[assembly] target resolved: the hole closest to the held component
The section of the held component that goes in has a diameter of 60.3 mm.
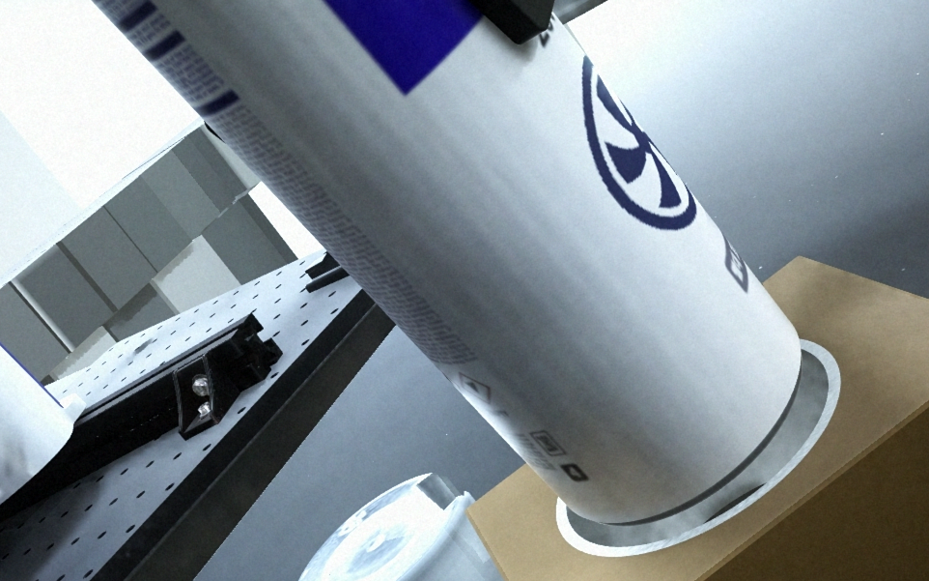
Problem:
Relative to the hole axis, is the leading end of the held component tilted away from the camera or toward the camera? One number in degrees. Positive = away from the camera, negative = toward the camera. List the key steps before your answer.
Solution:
If it were straight, the held component would be seen about 64° from end-on
It's seen about 57° from end-on
Its top leans 64 - 57 = 7° toward the camera, so its leading end points away from the camera
Final answer: 7
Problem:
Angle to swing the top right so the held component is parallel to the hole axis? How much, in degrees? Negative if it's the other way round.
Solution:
5
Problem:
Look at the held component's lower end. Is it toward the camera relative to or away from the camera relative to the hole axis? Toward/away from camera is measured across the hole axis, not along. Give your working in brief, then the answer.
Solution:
Leading end at (679, 417), hole at (691, 440)
Gap along the axis ≈ 5.6 mm
Pushed straight in, it lands at (693, 436)
Its miss has a component of 1.8 px away from the camera
Scale that way ≈ 2.22 px/mm
Offset = 1.8 / 2.22 = 0.8 mm
Final answer: Away
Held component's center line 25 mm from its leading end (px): (611, 337)
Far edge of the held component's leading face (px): (639, 361)
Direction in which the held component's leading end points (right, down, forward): [0.63, 0.69, 0.37]
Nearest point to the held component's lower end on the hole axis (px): (677, 420)
